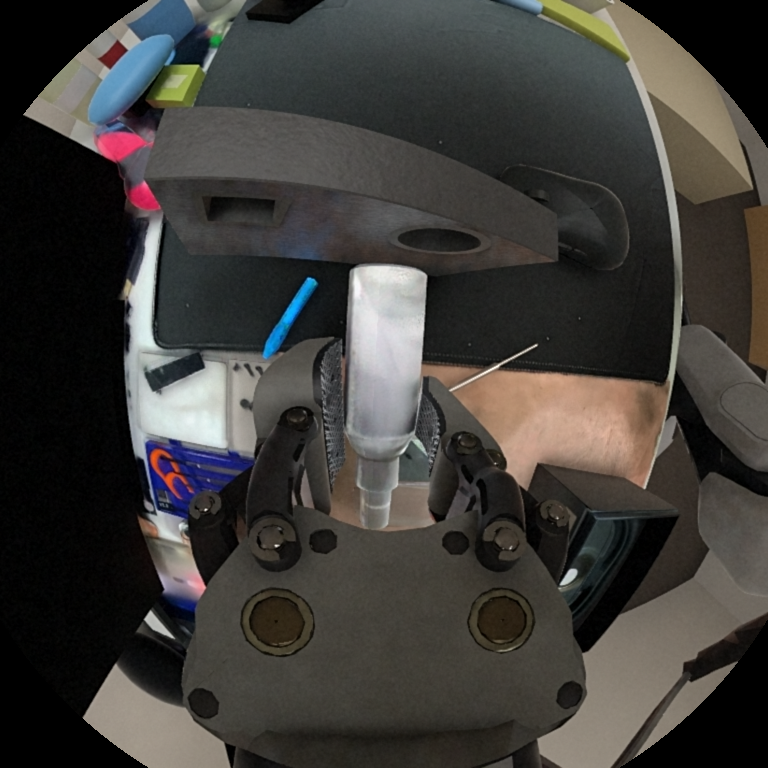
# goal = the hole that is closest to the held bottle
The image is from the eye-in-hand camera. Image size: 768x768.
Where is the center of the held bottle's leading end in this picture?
(388, 268)
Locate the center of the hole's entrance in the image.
(439, 241)
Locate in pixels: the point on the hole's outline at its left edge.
(397, 238)
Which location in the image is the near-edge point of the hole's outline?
(443, 228)
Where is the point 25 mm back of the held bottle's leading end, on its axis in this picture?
(384, 329)
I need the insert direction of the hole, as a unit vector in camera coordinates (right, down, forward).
[0.05, -0.98, -0.18]
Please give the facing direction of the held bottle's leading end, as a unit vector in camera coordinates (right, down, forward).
[0.06, -0.98, -0.18]
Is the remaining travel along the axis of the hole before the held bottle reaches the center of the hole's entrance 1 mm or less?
No
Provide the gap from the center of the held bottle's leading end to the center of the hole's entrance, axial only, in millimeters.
10.8
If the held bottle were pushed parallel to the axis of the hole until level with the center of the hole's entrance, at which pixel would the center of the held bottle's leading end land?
(389, 242)
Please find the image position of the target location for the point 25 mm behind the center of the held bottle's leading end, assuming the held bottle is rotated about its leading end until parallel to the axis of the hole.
(384, 329)
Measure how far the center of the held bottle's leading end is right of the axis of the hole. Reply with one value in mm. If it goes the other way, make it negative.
-19.3
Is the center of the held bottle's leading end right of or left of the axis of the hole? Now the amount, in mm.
19.3 mm left
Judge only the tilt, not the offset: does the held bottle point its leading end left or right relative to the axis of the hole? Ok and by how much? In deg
0.3° right
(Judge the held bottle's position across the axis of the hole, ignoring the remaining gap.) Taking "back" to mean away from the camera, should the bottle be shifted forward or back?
forward
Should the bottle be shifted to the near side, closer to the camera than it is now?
Yes
